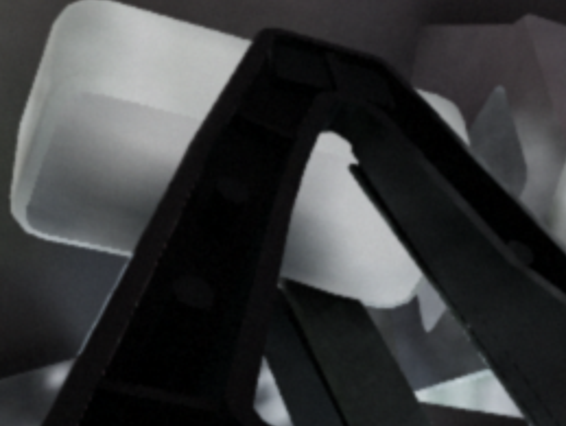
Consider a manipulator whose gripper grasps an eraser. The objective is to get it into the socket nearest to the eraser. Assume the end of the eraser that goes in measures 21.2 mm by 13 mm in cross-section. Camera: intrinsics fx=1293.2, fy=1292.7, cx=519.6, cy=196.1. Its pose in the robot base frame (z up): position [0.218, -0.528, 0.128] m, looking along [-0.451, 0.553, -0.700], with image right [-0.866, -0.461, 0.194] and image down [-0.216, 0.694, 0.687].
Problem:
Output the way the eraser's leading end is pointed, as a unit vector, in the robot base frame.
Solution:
[-1.00, 0.00, 0.01]

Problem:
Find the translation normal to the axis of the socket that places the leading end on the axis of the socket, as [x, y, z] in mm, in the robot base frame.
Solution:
[0.0, -3.2, 2.6]

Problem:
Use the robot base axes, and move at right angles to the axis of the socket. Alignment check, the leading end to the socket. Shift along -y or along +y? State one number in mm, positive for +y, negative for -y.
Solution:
-3

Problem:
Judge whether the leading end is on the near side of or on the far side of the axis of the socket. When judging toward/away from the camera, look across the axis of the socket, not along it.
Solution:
far side

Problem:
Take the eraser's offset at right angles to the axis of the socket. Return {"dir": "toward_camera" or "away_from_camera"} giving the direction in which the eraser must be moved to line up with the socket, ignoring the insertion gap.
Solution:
{"dir": "toward_camera"}

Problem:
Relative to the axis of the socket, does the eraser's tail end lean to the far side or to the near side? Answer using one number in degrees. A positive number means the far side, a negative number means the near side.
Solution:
0

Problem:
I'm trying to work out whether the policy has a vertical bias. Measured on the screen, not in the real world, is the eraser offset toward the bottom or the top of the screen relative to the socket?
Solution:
Bottom

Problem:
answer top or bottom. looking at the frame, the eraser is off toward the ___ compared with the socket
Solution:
bottom

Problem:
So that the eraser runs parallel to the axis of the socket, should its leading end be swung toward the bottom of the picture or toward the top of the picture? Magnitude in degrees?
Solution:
0 deg

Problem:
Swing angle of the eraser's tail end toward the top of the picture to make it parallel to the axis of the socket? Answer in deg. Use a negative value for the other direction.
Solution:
0

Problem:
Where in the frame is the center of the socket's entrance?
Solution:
(462,209)

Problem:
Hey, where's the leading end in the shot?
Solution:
(441,211)

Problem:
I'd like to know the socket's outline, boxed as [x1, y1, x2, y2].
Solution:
[406, 77, 531, 338]

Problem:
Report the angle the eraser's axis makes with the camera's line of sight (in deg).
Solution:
67 deg

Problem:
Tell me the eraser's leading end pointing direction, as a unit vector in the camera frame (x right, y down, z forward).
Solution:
[0.87, 0.22, 0.45]

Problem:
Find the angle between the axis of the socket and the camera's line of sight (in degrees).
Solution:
66 deg

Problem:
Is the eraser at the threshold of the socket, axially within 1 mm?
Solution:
yes

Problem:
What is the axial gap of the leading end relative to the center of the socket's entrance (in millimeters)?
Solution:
1 mm

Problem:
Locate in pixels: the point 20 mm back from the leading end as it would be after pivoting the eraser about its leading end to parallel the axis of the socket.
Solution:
(263,169)

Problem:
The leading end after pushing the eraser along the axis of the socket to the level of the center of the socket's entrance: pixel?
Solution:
(446,212)

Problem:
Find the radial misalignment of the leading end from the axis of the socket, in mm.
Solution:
4 mm
